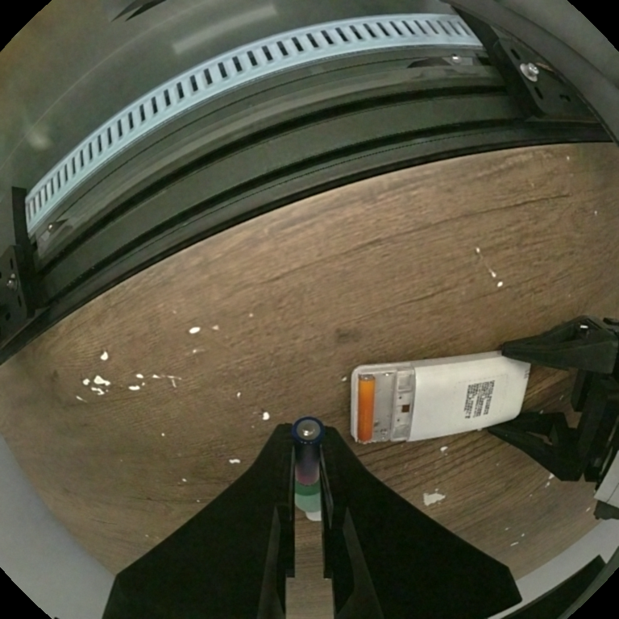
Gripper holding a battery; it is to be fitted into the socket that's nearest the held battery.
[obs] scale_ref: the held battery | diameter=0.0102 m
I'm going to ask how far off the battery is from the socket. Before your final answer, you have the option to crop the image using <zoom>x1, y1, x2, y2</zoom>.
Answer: <zoom>260, 420, 370, 530</zoom>
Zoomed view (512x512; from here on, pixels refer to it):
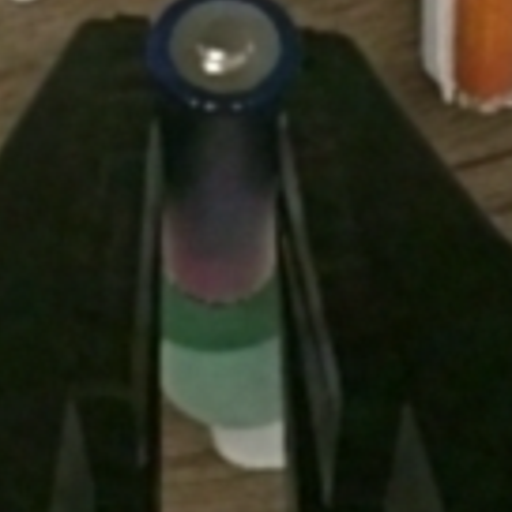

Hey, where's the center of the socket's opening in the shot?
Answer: (219, 257)

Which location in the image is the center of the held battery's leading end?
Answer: (219, 255)

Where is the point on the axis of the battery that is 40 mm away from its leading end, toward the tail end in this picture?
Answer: (224, 68)

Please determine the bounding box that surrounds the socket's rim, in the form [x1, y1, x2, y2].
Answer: [165, 211, 273, 305]

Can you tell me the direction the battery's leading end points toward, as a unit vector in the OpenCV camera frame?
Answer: [-0.01, 0.80, 0.60]

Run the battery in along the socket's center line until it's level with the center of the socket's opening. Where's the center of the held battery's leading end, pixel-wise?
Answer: (234, 316)

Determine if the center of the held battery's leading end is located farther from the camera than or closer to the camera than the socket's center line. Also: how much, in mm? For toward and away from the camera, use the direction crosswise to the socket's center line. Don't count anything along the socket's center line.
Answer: Closer, 7.4 mm

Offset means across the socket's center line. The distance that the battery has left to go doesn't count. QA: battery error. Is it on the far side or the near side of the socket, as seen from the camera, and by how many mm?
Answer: Near side, 7.4 mm

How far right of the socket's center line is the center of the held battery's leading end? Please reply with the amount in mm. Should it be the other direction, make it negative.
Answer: 0.1

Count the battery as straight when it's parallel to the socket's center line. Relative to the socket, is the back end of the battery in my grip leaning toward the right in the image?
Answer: Yes

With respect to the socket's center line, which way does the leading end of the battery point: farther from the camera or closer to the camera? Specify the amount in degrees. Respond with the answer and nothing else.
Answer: Farther, 3°

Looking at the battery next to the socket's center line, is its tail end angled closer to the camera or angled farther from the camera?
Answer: Closer
